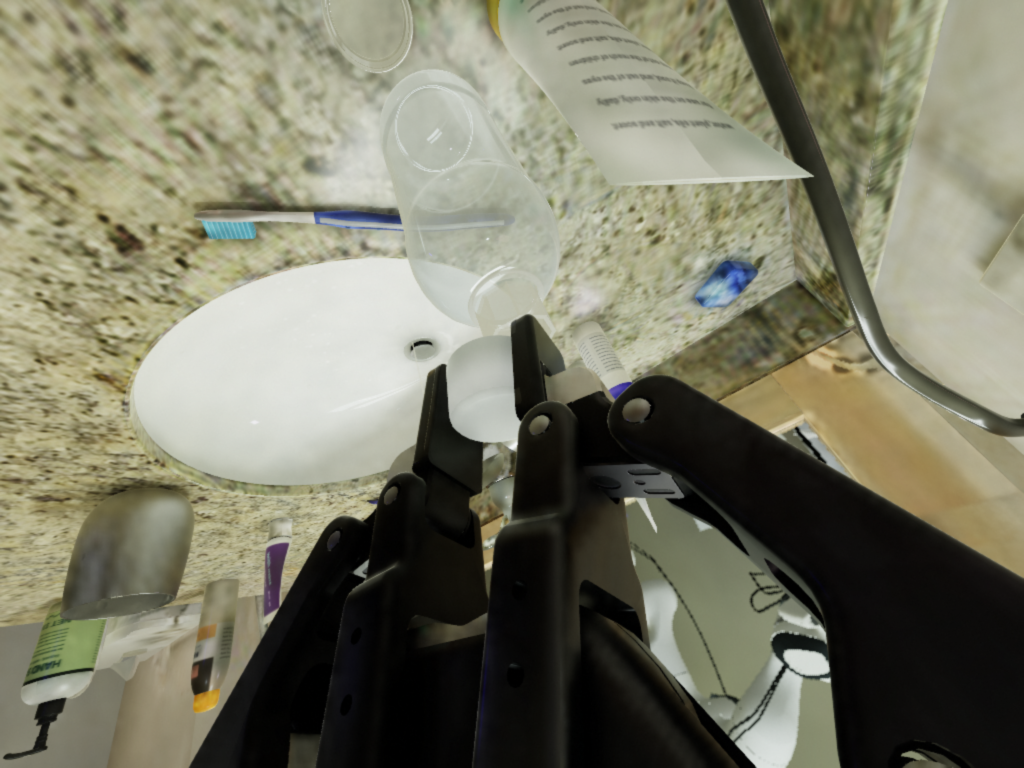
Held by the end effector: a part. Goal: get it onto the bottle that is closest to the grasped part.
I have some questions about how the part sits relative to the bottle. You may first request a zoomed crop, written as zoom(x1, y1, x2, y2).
zoom(320, 250, 570, 500)
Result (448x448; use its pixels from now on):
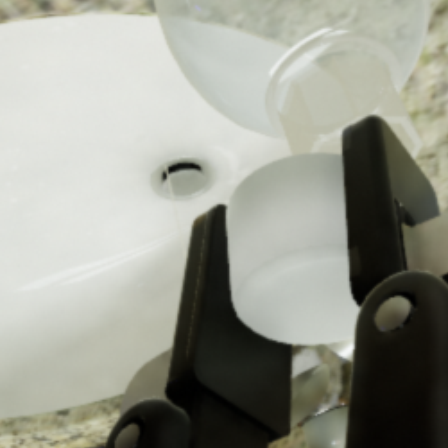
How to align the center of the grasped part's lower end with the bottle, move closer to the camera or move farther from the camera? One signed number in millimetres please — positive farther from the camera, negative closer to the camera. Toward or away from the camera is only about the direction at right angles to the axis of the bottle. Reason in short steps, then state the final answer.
Leading end at (310, 212), bottle at (362, 161)
Gap along the axis ≈ 8.9 mm
Pushed straight on, it lands at (297, 173)
Its miss has a component of 11.0 px closer to the camera
Scale that way ≈ 3.41 px/mm
Offset = 11.0 / 3.41 = 3.2 mm
Final answer: 3.2
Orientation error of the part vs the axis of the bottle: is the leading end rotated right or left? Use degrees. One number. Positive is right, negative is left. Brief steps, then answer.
Leading end at (310, 212)
10 mm back along its center line: (317, 257)
If it were straight, that would be at (325, 258)
The difference has a component of 7.7 px left
At about 6.04 px/mm, that's 7.7 / 6.04 = 1.3 mm
Its rear end leans asin(1.3 / 10) = 7° that way, so its leading end points right
Final answer: 7
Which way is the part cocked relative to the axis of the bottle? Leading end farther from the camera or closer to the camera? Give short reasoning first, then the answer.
If it were straight, the part would be seen about 55° from end-on
It's seen about 50° from end-on
Its rear end leans 55 - 50 = 5° closer to the camera, so its leading end points farther from the camera
Final answer: farther
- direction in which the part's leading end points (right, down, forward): [-0.14, -0.78, 0.61]
